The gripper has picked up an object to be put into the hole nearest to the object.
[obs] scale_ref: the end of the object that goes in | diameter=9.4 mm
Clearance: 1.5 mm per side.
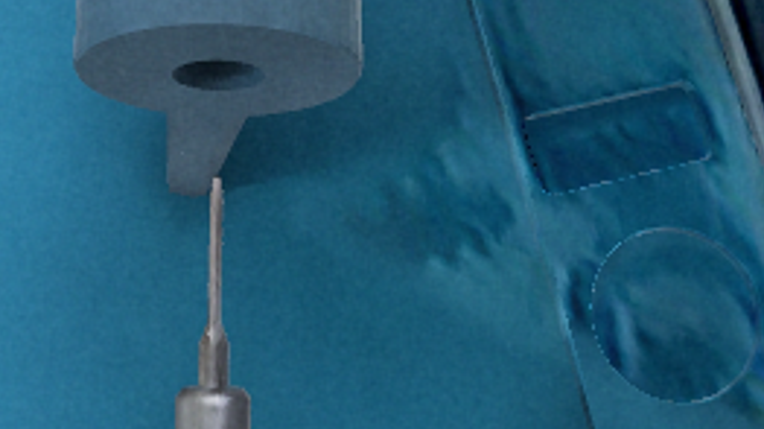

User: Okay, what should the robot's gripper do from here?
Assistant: Swing the object's tail end 8 deg toward the viewer, pivoting on its leading end. Move the object 3.2 mm away from the viewer. Then push it straight in.

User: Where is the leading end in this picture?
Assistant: (217, 175)

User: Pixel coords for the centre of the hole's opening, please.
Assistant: (218, 75)

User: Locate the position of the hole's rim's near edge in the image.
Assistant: (218, 59)

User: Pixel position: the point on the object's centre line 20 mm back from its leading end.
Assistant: (214, 336)

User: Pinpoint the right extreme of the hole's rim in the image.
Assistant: (265, 76)

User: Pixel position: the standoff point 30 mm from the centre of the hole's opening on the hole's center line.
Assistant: (215, 303)

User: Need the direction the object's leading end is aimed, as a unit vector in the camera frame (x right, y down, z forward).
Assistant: [0.01, -1.00, 0.09]

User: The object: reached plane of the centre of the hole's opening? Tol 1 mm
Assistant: No

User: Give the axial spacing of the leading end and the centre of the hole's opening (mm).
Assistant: 14.3 mm

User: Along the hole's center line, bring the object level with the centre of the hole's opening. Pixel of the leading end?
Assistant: (218, 67)

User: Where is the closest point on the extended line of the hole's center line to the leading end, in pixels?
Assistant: (216, 181)
